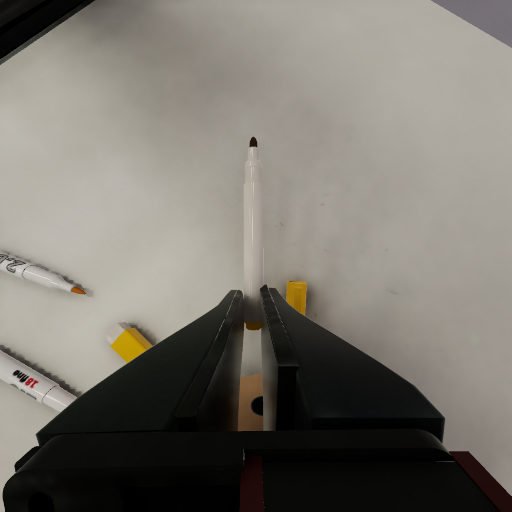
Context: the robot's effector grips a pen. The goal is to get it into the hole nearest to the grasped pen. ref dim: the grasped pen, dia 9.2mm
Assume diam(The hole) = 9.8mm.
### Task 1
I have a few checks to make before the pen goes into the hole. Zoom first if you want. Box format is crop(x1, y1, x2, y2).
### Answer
crop(110, 210, 370, 470)
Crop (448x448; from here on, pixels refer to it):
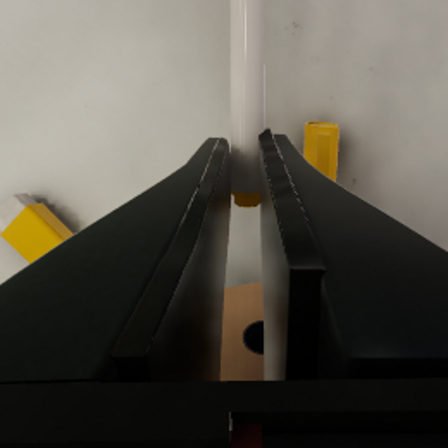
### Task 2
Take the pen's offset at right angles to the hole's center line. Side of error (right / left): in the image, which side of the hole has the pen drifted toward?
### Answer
Left
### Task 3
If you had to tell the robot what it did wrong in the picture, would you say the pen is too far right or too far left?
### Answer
I'd say it's too far left.
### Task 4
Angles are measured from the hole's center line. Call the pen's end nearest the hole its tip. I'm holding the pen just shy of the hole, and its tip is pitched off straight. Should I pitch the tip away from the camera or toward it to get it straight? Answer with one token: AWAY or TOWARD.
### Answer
AWAY
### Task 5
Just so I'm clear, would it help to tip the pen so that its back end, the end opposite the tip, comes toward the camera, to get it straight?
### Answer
Yes
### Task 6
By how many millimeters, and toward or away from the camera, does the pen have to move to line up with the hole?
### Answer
8.2 mm toward the camera.
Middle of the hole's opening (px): (262, 336)
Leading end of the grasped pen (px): (247, 204)
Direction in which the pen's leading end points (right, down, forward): [0.00, 1.00, 0.03]
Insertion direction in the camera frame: [0.01, 0.98, 0.22]
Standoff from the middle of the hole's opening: 34.6 mm
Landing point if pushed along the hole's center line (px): (249, 312)
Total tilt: 11°
